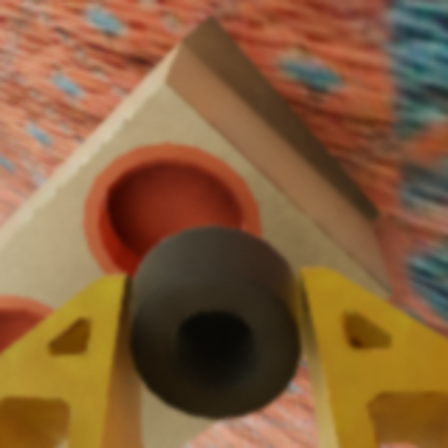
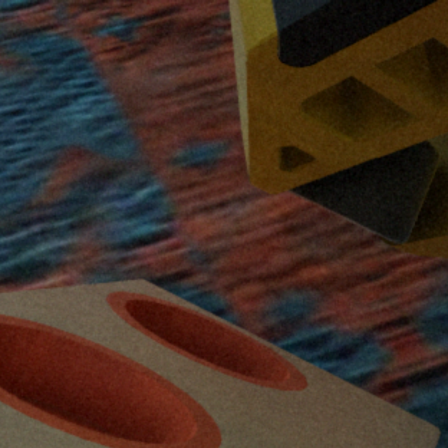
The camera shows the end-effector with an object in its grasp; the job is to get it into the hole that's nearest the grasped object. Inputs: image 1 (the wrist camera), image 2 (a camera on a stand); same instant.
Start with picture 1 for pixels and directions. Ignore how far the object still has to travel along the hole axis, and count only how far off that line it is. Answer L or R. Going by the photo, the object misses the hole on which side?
R
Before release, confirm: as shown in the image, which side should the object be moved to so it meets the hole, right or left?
Left
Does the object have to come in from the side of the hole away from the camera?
No
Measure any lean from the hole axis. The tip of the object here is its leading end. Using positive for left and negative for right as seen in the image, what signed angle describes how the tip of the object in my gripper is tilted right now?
3°
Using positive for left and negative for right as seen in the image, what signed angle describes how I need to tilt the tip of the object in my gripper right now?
-3°
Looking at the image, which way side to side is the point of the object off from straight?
Left
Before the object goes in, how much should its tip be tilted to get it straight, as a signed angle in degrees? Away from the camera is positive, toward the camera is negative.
-2°
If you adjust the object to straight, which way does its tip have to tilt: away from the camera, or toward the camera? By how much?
Toward the camera, 2 degrees
